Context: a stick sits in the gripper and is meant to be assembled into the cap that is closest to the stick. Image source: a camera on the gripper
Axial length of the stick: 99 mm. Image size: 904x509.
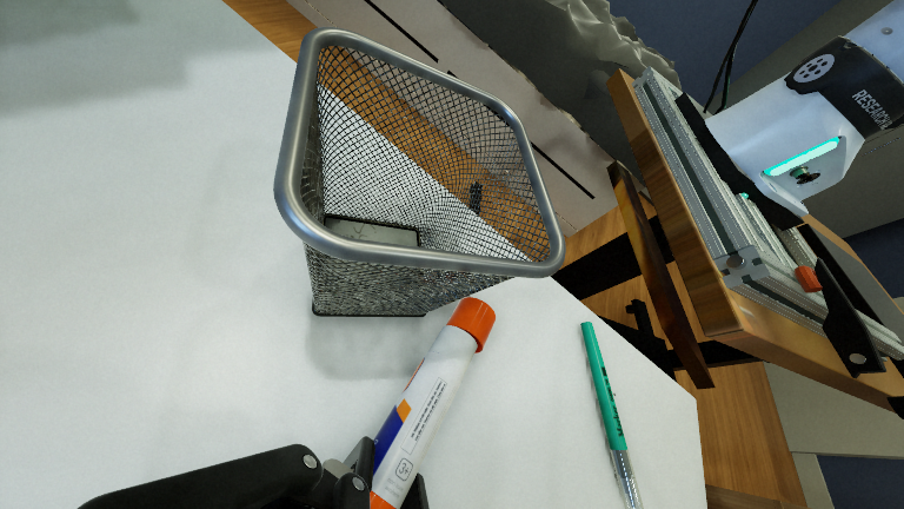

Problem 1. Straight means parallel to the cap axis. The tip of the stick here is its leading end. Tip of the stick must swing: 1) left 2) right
1
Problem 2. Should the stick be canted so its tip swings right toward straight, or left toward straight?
Left
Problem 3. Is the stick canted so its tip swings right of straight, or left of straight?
Right
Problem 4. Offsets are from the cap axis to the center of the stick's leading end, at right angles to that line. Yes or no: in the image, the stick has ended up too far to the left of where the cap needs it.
Yes
